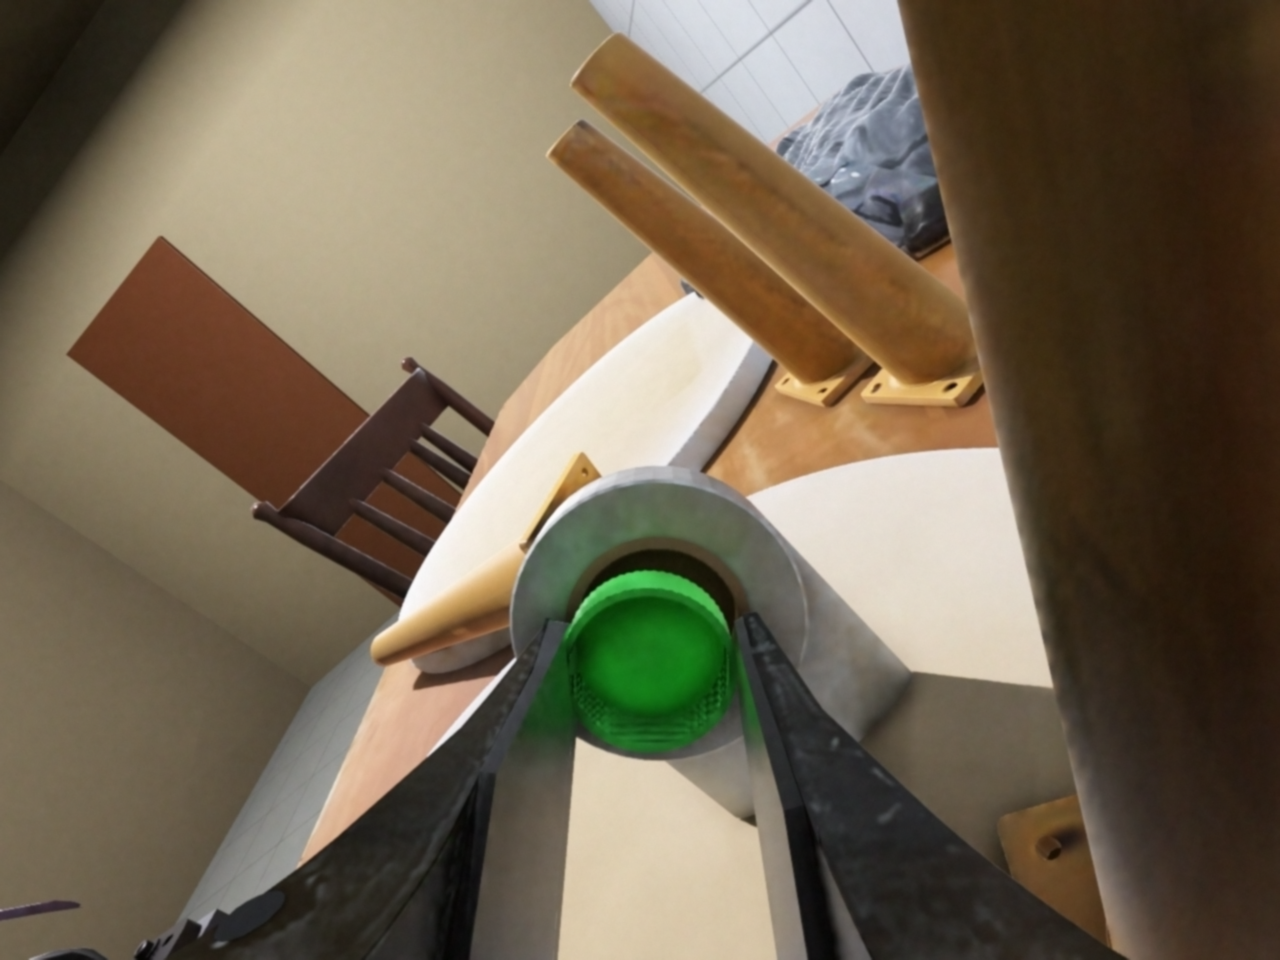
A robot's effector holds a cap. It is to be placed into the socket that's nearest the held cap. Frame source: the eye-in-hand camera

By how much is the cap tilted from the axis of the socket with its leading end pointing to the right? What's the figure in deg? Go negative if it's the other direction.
0
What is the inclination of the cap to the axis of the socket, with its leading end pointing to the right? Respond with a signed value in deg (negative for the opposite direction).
0
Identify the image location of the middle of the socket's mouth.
[657, 626]
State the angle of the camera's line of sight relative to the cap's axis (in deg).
25 degrees
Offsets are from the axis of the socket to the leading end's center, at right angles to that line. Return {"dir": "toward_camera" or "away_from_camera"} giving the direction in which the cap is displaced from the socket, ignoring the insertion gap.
{"dir": "away_from_camera"}
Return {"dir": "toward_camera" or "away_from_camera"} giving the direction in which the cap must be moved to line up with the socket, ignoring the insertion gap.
{"dir": "toward_camera"}
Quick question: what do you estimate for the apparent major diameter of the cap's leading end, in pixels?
161 px
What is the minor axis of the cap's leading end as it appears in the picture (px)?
149 px
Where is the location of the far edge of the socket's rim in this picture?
[657, 701]
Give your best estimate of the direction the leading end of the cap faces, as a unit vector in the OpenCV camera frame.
[0.02, -0.20, 0.98]
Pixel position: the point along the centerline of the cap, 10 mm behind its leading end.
[648, 667]
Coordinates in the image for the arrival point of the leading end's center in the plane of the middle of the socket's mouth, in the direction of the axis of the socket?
[649, 637]
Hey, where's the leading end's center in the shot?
[649, 644]
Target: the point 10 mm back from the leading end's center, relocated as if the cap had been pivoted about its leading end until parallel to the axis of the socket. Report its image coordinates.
[648, 666]
